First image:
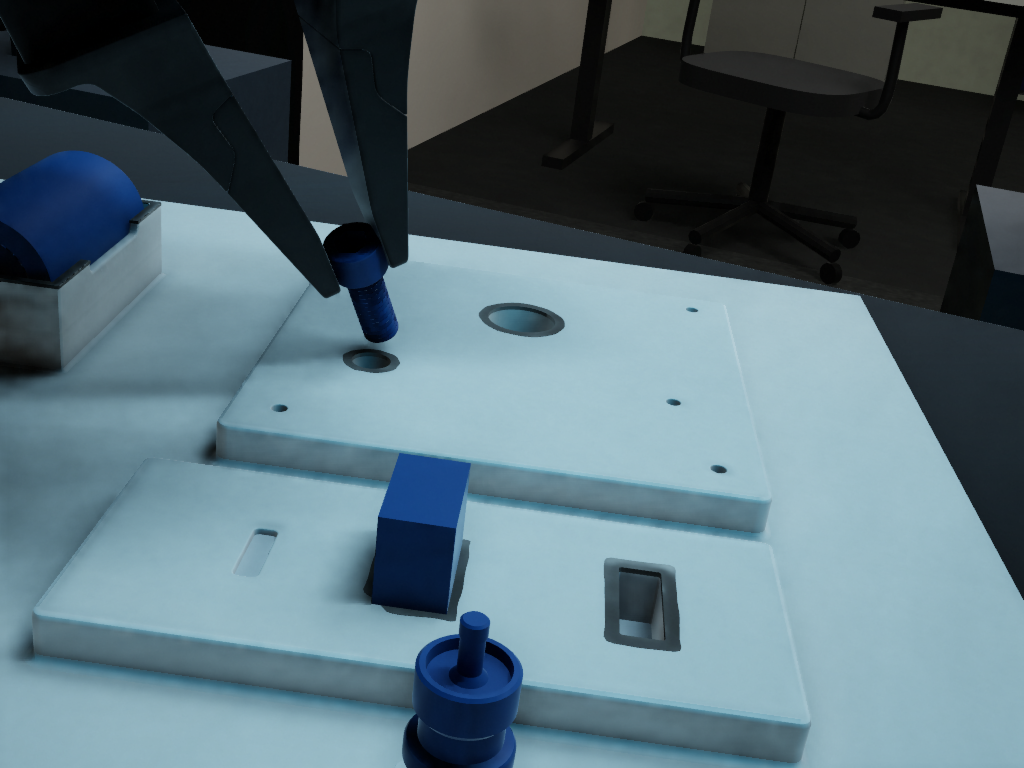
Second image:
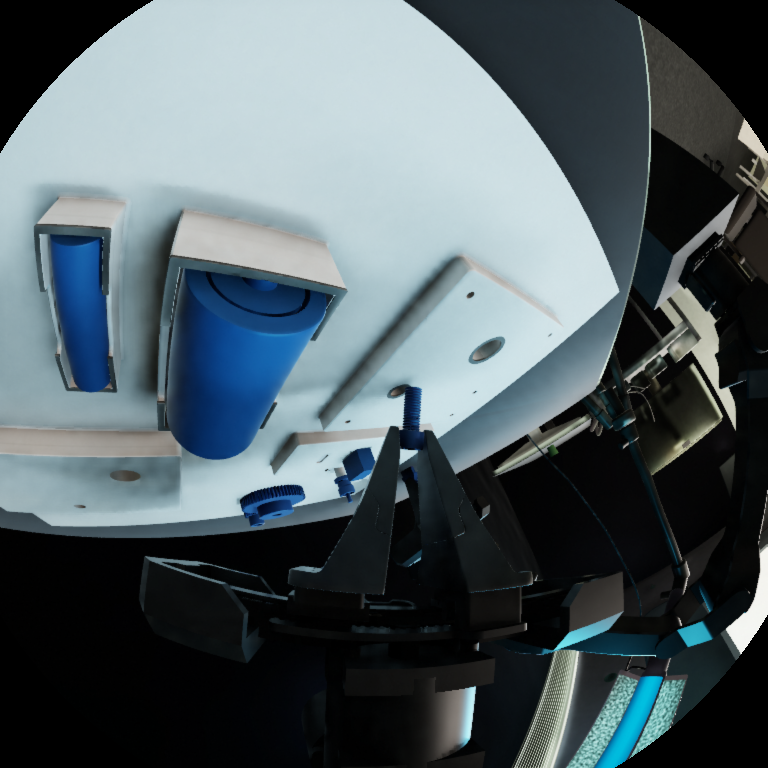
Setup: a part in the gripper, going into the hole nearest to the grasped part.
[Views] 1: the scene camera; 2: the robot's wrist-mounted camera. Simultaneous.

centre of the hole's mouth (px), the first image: [371, 360]
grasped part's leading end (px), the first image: [381, 331]
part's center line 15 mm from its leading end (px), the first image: [366, 286]
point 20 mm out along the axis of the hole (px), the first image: [377, 277]
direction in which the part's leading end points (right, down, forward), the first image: [0.14, 0.63, 0.77]
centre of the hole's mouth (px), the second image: [399, 391]
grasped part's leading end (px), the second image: [413, 388]
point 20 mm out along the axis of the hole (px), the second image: [415, 427]
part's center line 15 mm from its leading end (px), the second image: [411, 420]
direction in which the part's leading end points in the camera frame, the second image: [0.09, -0.96, 0.26]
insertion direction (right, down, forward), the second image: [-0.36, -0.82, 0.45]
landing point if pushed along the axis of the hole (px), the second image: [410, 381]
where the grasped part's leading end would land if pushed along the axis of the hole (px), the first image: [380, 346]
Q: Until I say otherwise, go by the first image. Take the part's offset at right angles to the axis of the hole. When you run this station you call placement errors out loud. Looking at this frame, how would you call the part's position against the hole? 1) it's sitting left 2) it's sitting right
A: 2
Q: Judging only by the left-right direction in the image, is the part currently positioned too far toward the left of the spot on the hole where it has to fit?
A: No
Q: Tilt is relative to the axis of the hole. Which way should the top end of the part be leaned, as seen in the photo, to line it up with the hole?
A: Right
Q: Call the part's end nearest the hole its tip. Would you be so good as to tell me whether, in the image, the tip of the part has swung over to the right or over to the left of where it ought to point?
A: It has swung 16.0° over to the right.
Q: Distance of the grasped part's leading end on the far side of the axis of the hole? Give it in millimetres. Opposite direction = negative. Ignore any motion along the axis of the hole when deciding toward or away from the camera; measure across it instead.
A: 8.1
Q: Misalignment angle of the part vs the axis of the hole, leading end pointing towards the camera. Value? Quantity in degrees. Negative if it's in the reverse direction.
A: -25.2
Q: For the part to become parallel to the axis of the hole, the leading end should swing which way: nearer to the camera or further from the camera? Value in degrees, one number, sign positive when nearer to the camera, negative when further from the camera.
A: 25.2
